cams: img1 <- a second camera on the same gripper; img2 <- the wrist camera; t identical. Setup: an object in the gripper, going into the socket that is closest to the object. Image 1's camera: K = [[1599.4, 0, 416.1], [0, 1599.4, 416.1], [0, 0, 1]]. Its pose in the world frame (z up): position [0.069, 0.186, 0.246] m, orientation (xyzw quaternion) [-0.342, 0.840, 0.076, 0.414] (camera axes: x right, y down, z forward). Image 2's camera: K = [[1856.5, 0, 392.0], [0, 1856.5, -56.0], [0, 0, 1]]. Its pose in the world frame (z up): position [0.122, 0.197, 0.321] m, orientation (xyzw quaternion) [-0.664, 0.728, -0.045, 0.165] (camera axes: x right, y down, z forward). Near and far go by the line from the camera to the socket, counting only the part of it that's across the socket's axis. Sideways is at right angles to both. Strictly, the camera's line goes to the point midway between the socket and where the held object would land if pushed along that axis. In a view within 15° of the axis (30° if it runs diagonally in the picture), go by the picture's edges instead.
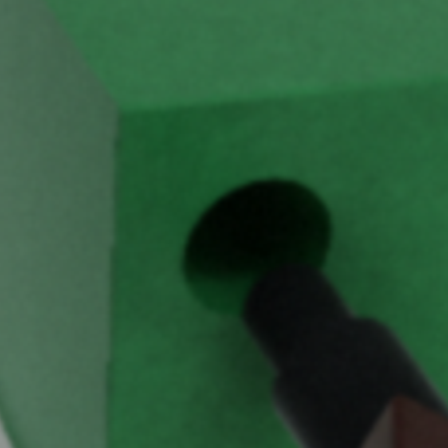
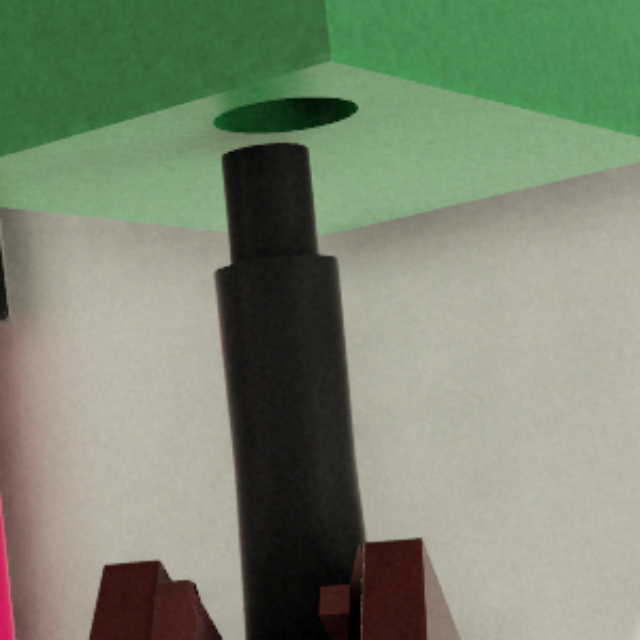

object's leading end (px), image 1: [286, 304]
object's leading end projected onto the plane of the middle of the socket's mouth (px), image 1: [275, 288]
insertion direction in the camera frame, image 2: [-0.12, -0.94, 0.31]
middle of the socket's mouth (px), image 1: [258, 249]
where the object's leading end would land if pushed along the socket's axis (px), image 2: [262, 128]
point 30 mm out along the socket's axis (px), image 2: [326, 516]
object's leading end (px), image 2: [265, 153]
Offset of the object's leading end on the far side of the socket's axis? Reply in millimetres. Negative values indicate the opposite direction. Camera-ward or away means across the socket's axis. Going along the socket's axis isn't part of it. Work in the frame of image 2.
3.4
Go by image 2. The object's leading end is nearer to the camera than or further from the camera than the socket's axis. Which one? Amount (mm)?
3.4 mm further
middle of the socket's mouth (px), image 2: [285, 115]
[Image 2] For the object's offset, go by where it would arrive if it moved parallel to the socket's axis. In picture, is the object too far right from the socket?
No
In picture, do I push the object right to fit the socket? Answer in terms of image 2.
Yes
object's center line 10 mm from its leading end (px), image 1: [344, 385]
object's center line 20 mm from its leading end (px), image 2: [290, 411]
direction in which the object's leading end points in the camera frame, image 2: [-0.12, -0.94, 0.32]
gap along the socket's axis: 2.1 mm
